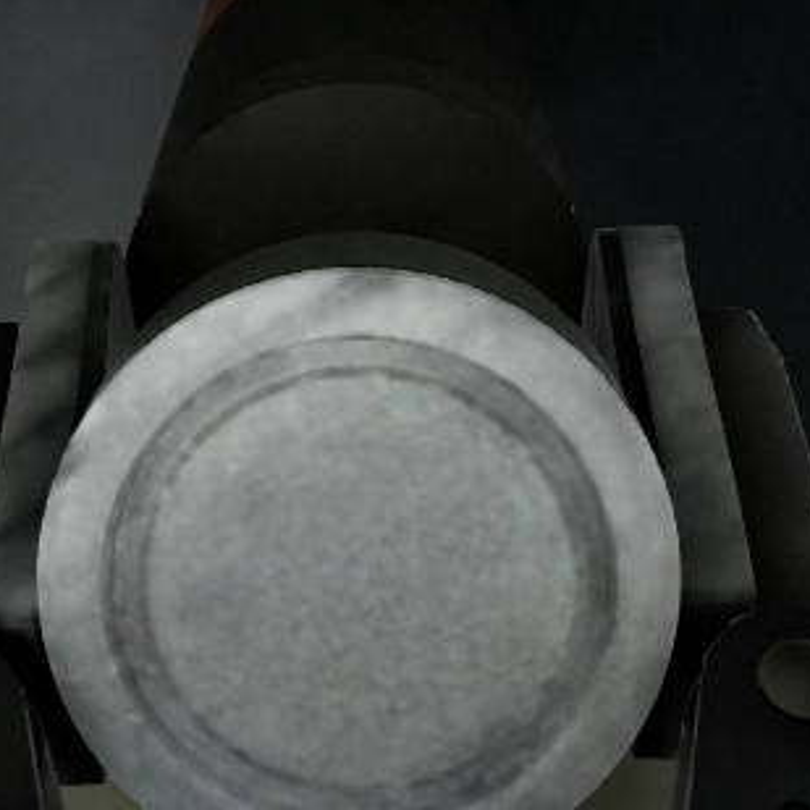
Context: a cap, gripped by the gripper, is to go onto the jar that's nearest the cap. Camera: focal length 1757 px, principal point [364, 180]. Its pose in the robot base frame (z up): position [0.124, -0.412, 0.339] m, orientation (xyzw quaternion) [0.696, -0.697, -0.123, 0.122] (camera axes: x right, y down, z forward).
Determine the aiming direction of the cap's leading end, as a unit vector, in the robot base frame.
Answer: [-0.21, 0.00, -0.98]
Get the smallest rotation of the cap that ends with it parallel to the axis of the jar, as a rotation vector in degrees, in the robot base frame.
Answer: [0, -12, 0]
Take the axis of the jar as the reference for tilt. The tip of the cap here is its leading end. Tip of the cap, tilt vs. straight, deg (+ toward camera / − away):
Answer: -12°
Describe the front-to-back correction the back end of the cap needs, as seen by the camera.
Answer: Leaning away from the camera
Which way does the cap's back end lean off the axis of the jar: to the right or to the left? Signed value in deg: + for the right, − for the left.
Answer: 0
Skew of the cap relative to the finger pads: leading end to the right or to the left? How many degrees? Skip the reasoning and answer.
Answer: right, 1°
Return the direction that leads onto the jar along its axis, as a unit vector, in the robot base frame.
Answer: [0.00, 0.00, -1.00]
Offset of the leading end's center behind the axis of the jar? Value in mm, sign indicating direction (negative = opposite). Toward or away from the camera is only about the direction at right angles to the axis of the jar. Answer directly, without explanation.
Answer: 2.5
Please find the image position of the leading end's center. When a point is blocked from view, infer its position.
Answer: [359, 519]
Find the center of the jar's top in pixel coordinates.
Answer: [356, 312]
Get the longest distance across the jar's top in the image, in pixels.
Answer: 471 px
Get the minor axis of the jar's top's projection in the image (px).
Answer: 432 px
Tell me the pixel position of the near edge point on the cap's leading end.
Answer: [362, 231]
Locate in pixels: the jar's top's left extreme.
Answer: [117, 310]
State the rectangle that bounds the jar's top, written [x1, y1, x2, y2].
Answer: [123, 83, 594, 515]
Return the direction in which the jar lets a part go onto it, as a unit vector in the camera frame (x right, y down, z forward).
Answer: [0.00, -0.34, 0.94]
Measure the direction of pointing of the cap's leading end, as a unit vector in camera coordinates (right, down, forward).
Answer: [0.00, -0.14, 0.99]
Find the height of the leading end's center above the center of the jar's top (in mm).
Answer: 29.4 mm
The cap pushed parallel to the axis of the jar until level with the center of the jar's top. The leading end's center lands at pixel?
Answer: [361, 339]
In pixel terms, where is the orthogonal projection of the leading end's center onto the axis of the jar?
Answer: [354, 487]
